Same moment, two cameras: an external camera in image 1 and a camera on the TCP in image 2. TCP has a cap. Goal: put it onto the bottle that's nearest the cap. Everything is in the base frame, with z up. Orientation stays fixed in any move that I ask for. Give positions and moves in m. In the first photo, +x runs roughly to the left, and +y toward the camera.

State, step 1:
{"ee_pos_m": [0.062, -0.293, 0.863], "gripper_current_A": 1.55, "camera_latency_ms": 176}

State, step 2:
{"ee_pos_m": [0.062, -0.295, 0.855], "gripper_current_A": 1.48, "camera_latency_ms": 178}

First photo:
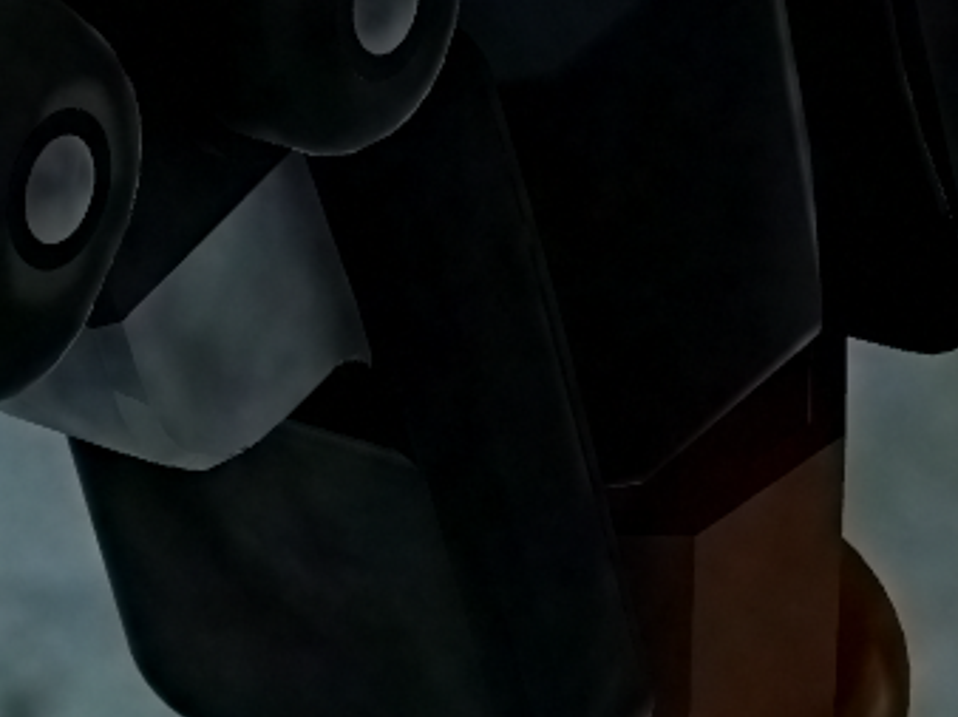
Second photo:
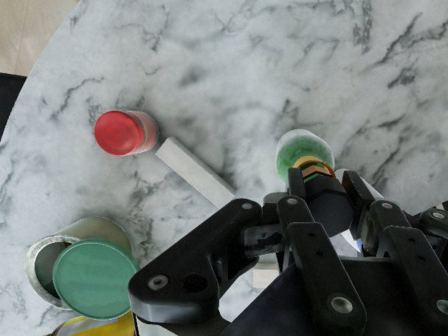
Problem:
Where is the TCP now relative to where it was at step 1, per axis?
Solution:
[0.000, -0.002, -0.008]
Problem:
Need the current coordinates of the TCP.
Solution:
[0.062, -0.295, 0.855]
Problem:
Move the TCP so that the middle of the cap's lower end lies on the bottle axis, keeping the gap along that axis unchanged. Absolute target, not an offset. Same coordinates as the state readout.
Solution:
[0.059, -0.294, 0.855]
